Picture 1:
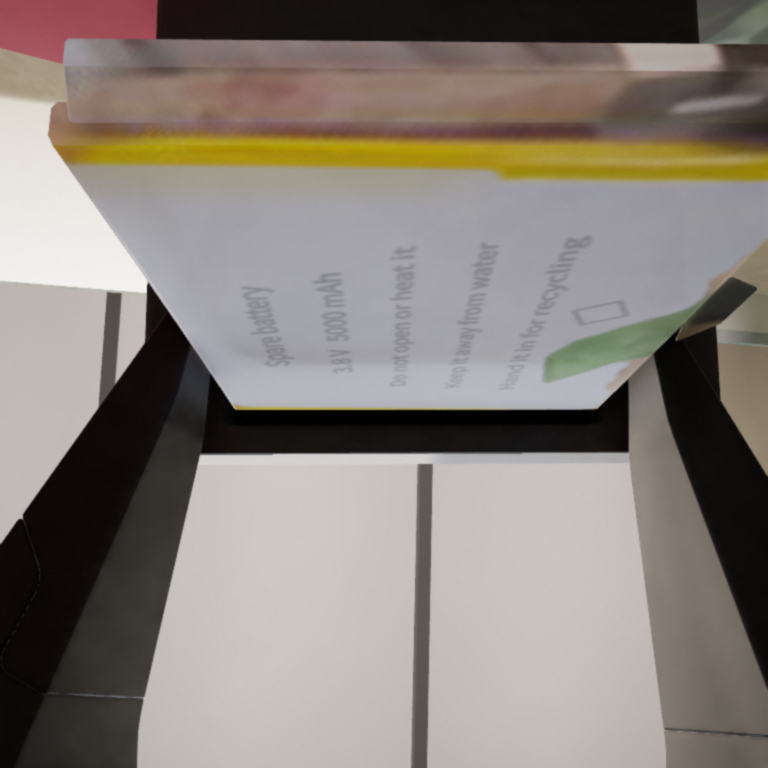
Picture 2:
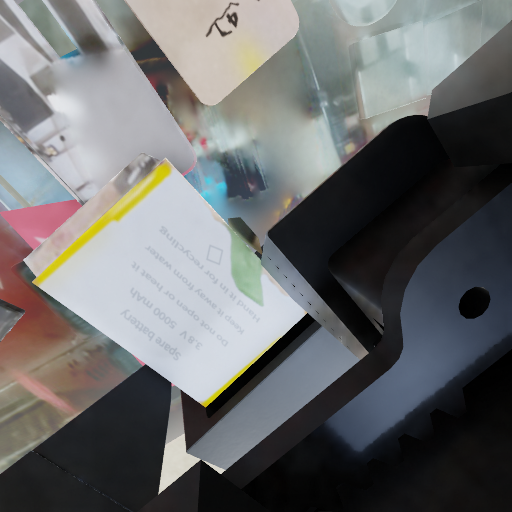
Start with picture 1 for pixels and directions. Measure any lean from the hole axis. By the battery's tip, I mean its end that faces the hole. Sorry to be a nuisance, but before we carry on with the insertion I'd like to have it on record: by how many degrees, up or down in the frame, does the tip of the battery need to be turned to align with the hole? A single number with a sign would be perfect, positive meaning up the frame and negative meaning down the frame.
+8°
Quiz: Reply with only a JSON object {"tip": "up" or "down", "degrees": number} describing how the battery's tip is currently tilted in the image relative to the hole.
{"tip": "down", "degrees": 8}
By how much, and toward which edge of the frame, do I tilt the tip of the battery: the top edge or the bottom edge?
8° toward the top edge
